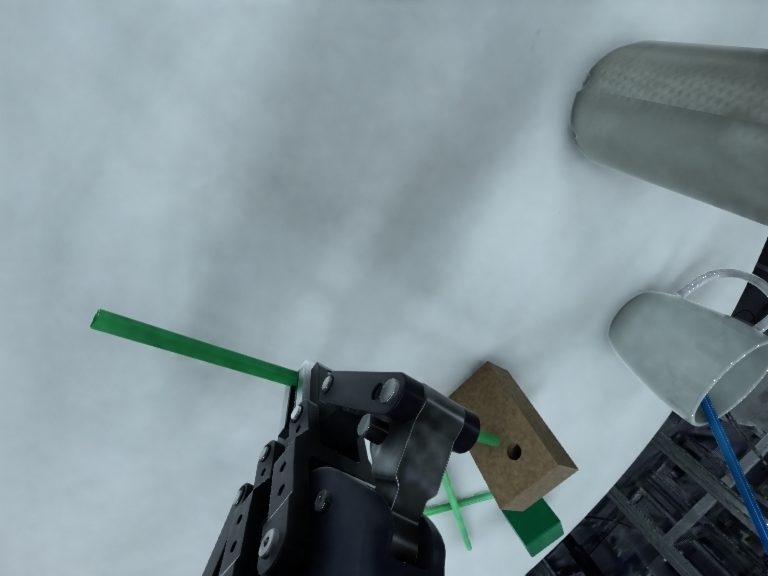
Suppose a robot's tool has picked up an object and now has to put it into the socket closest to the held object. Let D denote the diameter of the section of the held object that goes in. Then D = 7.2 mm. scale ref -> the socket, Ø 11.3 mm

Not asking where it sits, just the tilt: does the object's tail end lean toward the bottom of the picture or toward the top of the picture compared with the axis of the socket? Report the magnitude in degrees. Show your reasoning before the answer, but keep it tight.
Leading end at [495, 441]
50 mm back along its center line: [452, 428]
If it were straight, that would be at [453, 429]
The difference has a component of 1.5 px toward the top of the picture
At about 1.66 px/mm, that's 1.5 / 1.66 = 0.9 mm
Its tail end leans asin(0.9 / 50) = 1° that way, so its leading end points toward the bottom of the picture
=> 1° up
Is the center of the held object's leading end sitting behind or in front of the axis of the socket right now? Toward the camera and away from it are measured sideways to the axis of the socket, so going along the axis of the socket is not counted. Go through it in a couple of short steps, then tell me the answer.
Leading end at [495, 441], socket at [513, 451]
Gap along the axis ≈ 9.9 mm
Pushed straight in, it lands at [503, 443]
Its miss has a component of 12.0 px away from the viewer
Scale that way ≈ 1.31 px/mm
Offset = 12.0 / 1.31 = 9.2 mm
=> Behind
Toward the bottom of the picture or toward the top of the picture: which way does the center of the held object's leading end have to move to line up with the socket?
Down
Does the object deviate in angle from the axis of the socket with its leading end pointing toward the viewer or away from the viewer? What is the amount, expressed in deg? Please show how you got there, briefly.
If it were straight, the object would be seen about 32° from end-on
It's seen about 32° from end-on
Its tail end leans 32 - 32 = 0°
=> 0°
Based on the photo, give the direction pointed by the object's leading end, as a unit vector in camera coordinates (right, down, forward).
[0.70, 0.38, 0.60]
